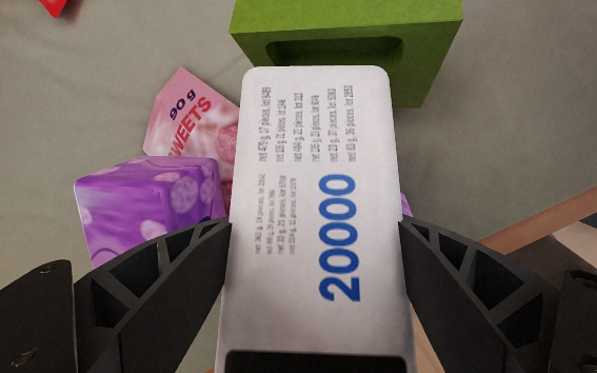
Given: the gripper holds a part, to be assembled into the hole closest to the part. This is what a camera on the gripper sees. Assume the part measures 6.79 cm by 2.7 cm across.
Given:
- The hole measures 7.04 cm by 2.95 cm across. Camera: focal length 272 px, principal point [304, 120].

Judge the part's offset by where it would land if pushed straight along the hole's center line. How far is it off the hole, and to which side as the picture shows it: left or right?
8 mm to the left
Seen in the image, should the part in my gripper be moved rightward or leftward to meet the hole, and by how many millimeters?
Rightward, 8 mm
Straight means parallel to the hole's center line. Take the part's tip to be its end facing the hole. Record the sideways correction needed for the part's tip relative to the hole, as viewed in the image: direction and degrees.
Right, 5.1°
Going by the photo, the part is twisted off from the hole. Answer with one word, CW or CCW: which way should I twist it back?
CCW
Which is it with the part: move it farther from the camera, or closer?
Move it farther from the camera, 5 mm.
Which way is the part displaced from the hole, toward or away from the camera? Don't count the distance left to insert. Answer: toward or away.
toward
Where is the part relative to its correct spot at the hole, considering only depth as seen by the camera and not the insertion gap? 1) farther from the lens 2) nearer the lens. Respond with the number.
2
